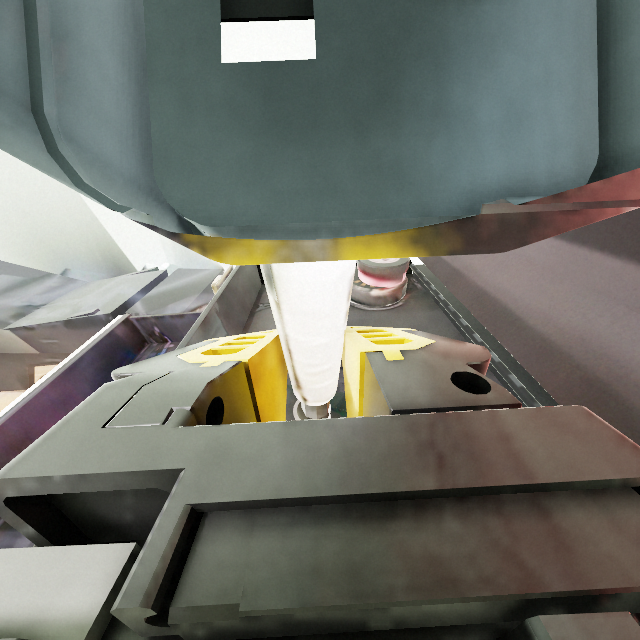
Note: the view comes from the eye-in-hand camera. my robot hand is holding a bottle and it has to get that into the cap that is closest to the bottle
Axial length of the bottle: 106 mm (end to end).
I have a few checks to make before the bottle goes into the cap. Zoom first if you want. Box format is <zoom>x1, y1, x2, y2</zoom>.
<zoom>230, 290, 380, 440</zoom>
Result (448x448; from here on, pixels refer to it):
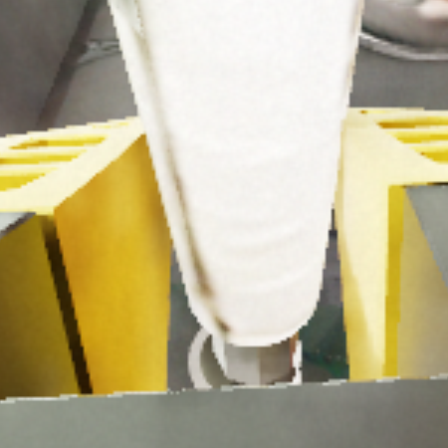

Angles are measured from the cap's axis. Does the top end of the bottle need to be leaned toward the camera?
No

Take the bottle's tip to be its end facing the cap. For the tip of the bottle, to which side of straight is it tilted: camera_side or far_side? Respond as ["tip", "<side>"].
["tip", "far_side"]

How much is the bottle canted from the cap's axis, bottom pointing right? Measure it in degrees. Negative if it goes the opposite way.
-3

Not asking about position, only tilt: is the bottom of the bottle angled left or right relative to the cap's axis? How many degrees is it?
left, 3°

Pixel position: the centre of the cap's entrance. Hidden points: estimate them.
[244, 355]

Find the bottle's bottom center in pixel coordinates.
[256, 347]

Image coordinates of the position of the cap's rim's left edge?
[199, 363]

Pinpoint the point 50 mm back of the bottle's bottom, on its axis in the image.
[248, 190]

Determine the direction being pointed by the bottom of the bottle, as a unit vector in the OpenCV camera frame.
[0.01, 0.75, 0.66]

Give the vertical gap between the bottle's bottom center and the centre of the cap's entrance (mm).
2.1 mm

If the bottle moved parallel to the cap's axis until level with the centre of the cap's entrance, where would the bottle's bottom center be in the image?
[257, 352]

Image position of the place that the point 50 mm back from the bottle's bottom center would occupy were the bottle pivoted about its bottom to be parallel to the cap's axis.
[230, 169]
